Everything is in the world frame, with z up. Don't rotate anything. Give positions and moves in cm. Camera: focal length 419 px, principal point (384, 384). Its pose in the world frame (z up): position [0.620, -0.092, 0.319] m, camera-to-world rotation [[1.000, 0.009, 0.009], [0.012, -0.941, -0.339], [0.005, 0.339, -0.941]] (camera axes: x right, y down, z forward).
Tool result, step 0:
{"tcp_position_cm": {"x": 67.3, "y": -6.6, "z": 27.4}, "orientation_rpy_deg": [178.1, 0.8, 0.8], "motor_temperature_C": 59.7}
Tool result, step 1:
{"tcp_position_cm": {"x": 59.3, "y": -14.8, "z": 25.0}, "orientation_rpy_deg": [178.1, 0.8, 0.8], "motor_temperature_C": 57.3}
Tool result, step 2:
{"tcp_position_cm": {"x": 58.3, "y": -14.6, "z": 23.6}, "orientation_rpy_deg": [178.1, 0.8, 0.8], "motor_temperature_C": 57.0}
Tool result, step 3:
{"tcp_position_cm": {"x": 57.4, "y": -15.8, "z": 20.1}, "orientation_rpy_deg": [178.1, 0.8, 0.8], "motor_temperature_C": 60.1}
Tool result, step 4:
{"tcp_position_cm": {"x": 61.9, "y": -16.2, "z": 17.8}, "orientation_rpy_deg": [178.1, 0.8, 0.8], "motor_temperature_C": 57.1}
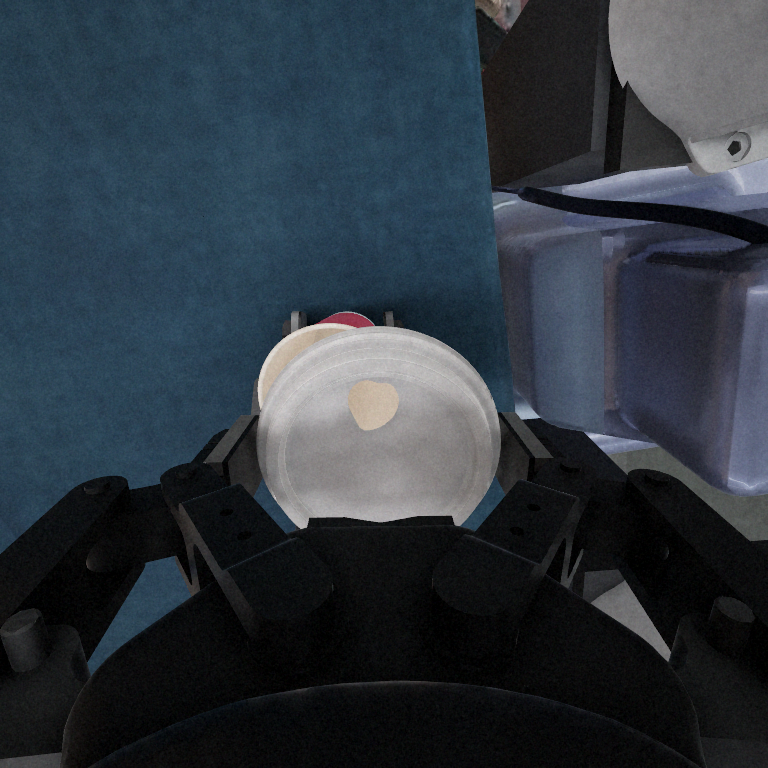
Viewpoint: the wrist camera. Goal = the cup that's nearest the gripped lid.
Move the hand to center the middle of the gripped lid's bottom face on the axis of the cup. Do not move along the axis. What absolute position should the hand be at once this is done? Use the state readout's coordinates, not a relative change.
{"x": 59.4, "y": -17.5, "z": 17.8}
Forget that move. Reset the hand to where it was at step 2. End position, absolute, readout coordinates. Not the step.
{"x": 58.3, "y": -14.6, "z": 23.6}
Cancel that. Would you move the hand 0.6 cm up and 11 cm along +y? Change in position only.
{"x": 0.0, "y": 11.0, "z": 0.6}
